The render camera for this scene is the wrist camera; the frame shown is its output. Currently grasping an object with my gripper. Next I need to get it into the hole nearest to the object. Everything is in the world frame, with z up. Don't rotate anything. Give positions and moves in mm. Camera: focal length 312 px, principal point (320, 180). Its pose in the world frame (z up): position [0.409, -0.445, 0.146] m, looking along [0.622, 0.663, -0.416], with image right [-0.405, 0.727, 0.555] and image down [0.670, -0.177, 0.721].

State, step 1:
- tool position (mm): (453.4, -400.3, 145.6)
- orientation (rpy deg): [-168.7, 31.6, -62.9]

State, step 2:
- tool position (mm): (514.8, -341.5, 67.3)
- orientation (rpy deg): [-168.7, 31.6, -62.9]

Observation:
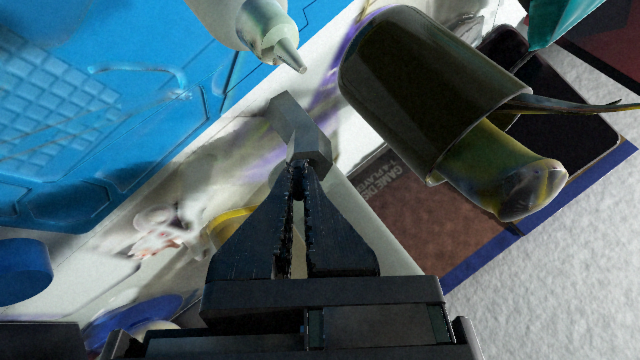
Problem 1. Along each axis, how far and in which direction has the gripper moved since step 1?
(61.4, 58.8, -78.3)

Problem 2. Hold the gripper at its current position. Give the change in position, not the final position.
(0.0, 0.0, 0.0)

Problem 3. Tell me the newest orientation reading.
[-168.7, 31.6, -62.9]

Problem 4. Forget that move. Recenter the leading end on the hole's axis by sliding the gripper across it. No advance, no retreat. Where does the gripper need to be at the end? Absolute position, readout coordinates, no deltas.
(520.2, -335.0, 72.0)
